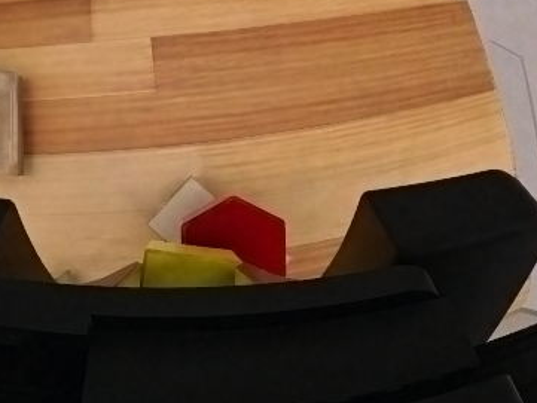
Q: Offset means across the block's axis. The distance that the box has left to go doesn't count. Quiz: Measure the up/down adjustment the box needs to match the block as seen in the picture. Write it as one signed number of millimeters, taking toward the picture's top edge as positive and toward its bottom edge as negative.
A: +11.2 mm
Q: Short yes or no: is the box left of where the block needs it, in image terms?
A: Yes
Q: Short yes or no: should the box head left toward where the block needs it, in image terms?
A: No
